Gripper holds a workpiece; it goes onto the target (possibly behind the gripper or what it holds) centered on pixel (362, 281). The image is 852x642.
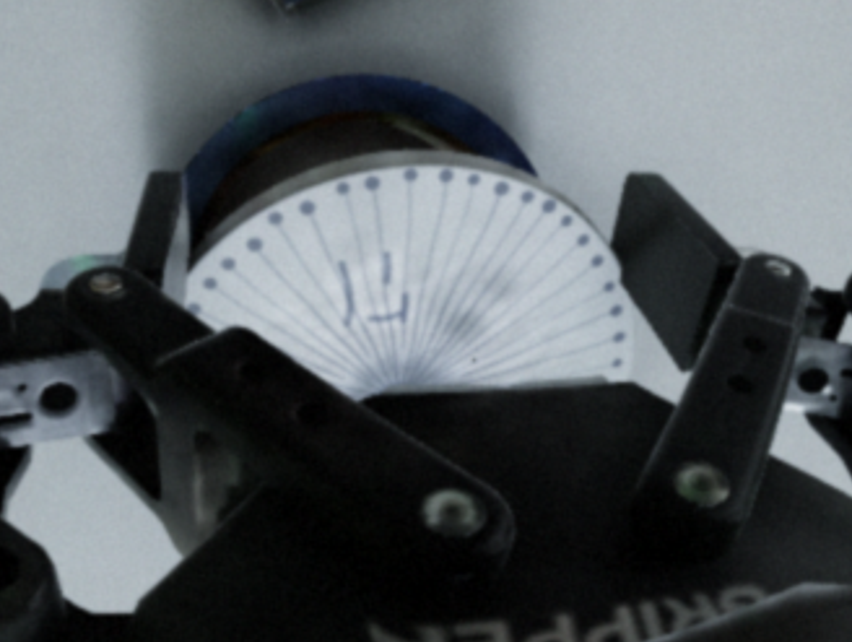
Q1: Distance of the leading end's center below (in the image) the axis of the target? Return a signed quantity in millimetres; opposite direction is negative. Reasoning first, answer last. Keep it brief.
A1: Leading end at (394, 372), target at (362, 281)
Gap along the axis ≈ 20.8 mm
Pushed straight on, it lands at (379, 346)
Its miss has a component of 65.1 px down in the image
Scale that way ≈ 4.18 px/mm
Offset = 65.1 / 4.18 = 15.6 mm
=> 15.6
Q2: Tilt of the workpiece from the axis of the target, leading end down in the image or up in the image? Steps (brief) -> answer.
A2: Leading end at (394, 372)
10 mm back along its center line: (401, 402)
If it were straight, that would be at (402, 387)
The difference has a component of 16.2 px down in the image
At about 4.69 px/mm, that's 16.2 / 4.69 = 3.5 mm
Its back end leans asin(3.5 / 10) = 20° that way, so its leading end points up in the image
=> up
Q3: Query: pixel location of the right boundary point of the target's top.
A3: (562, 274)
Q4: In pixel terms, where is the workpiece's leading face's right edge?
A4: (617, 357)
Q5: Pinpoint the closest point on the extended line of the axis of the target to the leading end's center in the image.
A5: (376, 301)
